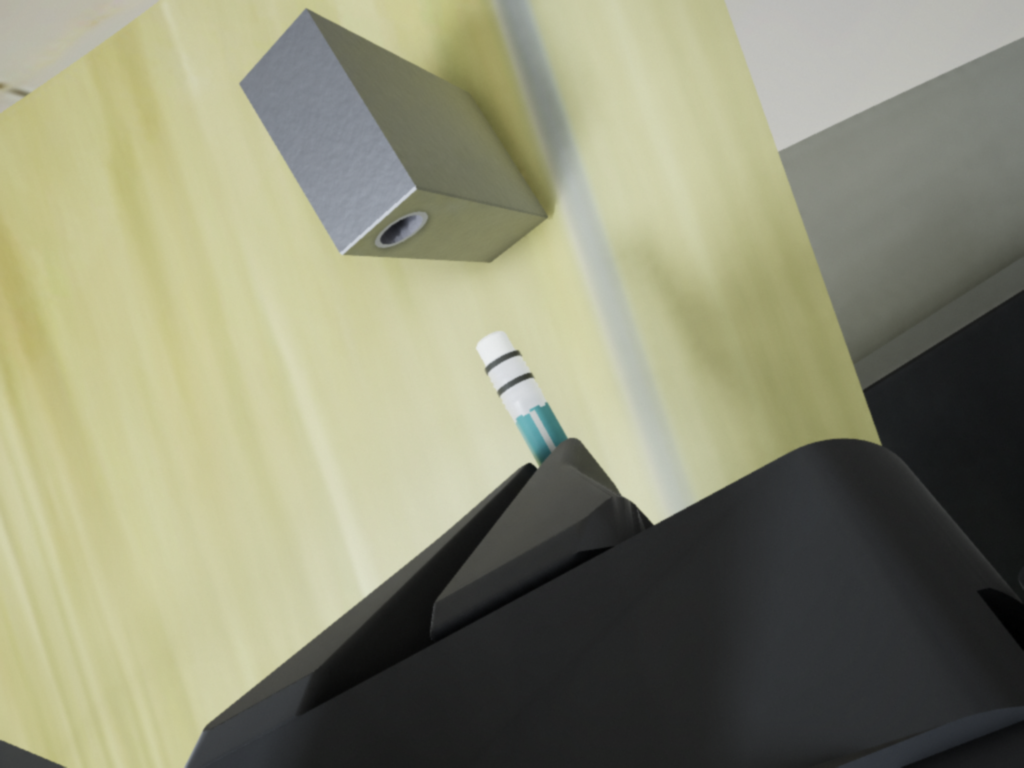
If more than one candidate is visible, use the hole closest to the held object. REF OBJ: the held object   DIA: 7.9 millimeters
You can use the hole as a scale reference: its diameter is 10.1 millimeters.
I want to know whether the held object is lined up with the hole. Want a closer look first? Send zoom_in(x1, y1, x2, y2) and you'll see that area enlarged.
zoom_in(250, 90, 640, 480)
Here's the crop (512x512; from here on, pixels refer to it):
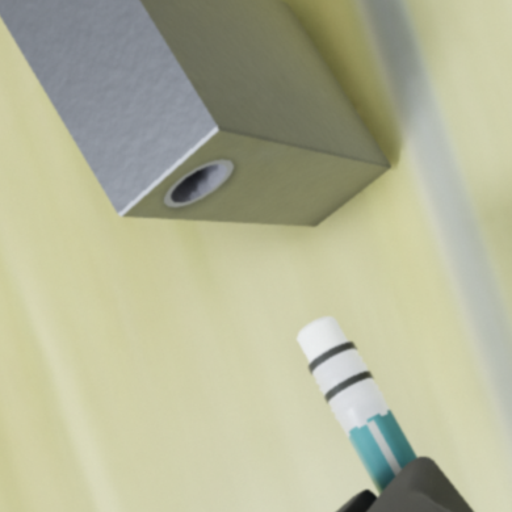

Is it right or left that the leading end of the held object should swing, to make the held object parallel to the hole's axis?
Left

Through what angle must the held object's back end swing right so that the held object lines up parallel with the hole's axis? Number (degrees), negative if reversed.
+2

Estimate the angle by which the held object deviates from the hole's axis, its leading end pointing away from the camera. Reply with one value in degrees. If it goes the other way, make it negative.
+4

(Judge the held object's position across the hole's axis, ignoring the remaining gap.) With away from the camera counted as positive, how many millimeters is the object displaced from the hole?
-3.8 mm
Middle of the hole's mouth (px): (199, 183)
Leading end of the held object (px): (314, 325)
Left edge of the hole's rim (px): (171, 200)
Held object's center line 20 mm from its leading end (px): (378, 440)
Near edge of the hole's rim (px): (192, 173)
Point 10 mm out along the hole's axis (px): (230, 236)
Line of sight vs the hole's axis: 69°
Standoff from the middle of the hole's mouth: 29.9 mm
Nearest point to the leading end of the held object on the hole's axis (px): (295, 342)
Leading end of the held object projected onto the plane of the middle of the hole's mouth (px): (215, 163)
